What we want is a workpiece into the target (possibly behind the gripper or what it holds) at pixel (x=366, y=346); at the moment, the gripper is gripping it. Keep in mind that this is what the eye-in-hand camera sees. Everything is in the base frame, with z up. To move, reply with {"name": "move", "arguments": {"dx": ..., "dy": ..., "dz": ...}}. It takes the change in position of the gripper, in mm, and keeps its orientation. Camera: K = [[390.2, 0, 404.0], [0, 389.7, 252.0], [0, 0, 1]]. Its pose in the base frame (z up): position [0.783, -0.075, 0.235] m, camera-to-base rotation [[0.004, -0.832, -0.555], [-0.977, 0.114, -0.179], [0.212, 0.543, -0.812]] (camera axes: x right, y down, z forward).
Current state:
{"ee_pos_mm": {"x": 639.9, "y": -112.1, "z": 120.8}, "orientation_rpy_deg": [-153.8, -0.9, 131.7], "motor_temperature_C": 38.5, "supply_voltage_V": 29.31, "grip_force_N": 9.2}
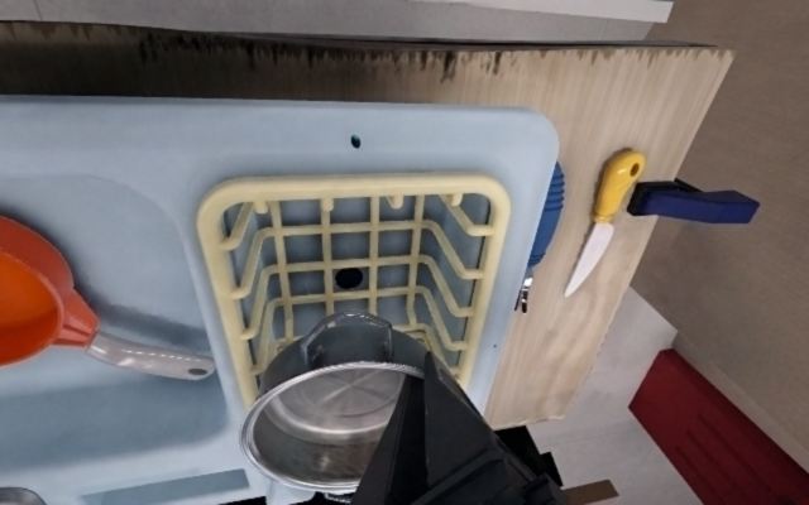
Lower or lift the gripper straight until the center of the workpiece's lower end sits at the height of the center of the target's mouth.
{"name": "move", "arguments": {"dx": 0.0, "dy": 0.0, "dz": -8.2}}

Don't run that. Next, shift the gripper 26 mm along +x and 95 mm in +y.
{"name": "move", "arguments": {"dx": 26.0, "dy": 95.0, "dz": 0.0}}
